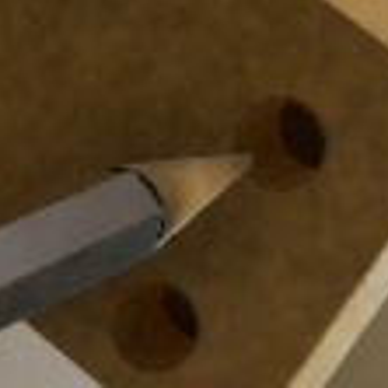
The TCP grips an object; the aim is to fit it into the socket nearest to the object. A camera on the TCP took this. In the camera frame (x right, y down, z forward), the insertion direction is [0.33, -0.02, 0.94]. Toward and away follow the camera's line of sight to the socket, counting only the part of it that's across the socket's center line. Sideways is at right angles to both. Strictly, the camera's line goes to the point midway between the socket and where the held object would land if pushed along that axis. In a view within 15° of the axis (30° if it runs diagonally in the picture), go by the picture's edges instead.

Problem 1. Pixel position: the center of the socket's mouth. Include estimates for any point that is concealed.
x=278, y=143
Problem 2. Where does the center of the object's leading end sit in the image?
x=247, y=159
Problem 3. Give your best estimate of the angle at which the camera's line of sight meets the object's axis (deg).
36 deg
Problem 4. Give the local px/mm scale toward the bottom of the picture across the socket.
12.4
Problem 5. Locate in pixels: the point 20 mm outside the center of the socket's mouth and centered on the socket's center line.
x=190, y=181
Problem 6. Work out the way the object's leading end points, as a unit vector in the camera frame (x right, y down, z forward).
[0.54, -0.14, 0.83]
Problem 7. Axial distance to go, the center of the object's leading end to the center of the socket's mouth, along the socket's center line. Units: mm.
7 mm
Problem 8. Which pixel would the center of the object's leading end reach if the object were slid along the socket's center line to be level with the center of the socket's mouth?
x=277, y=146
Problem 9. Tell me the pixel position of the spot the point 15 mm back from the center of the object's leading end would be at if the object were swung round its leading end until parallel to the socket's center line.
x=178, y=188
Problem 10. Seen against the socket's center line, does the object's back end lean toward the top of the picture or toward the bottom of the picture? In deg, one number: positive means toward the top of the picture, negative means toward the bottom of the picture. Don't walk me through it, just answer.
-1
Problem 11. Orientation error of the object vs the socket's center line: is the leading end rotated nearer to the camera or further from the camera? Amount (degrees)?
Nearer, 16 deg
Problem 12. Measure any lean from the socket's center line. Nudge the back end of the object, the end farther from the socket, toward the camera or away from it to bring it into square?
Toward the camera
